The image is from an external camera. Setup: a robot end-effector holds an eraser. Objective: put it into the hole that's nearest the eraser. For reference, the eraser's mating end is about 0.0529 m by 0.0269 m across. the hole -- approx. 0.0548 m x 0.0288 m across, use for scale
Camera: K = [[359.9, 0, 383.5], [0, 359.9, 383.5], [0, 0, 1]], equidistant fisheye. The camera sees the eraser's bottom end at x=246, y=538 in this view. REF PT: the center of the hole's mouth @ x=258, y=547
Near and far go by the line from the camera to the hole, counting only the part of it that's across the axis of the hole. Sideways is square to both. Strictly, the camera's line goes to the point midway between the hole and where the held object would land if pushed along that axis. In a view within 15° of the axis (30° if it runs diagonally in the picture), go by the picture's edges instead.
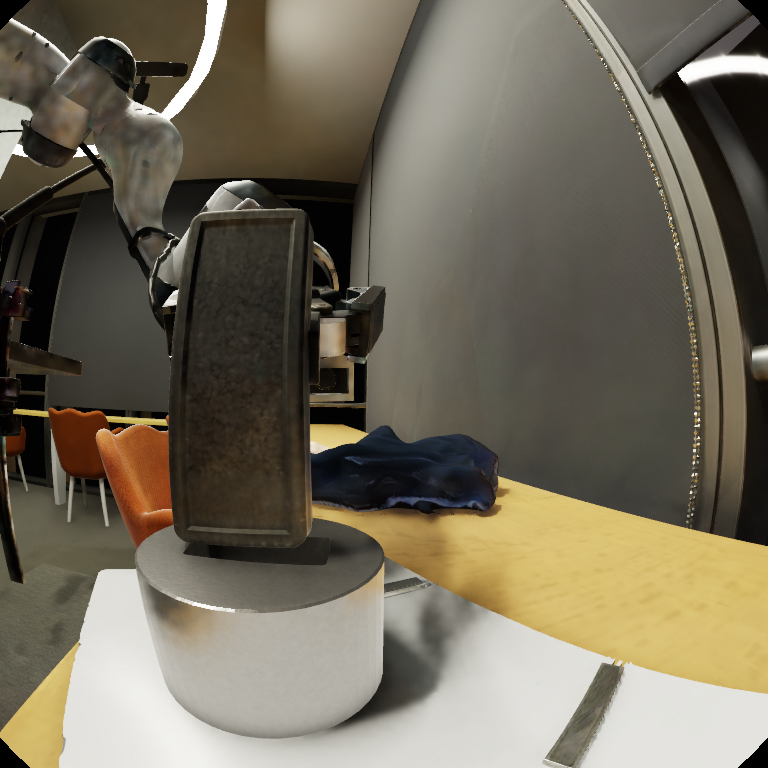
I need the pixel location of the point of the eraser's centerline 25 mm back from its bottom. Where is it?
x=242, y=476

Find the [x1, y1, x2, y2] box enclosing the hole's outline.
[178, 529, 330, 565]

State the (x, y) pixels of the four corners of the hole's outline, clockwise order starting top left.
x=178, y=553, x=204, y=529, x=330, y=537, x=329, y=565

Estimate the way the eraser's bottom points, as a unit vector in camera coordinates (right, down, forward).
[0.02, 0.99, -0.11]

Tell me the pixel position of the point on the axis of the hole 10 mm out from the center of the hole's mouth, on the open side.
x=257, y=522

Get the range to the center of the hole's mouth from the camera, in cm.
14.4 cm

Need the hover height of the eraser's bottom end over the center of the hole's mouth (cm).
0.21

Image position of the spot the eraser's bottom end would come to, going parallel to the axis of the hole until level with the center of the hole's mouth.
x=246, y=543

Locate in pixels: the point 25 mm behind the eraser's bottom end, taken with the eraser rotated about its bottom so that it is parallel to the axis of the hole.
x=243, y=476

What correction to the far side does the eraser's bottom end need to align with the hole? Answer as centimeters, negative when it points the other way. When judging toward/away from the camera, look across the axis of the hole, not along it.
-0.42

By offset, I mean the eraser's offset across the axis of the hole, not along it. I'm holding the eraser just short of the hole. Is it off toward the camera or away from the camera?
It's off away from the camera.

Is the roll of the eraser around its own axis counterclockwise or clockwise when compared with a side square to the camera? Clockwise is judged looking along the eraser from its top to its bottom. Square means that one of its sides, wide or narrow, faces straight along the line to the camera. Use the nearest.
Clockwise

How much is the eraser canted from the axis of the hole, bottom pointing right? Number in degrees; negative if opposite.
1

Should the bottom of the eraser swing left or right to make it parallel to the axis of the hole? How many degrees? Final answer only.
1° left

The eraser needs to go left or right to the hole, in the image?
Right

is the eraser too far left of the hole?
yes

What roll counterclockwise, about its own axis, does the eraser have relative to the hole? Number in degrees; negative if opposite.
1

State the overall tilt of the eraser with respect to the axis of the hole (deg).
2
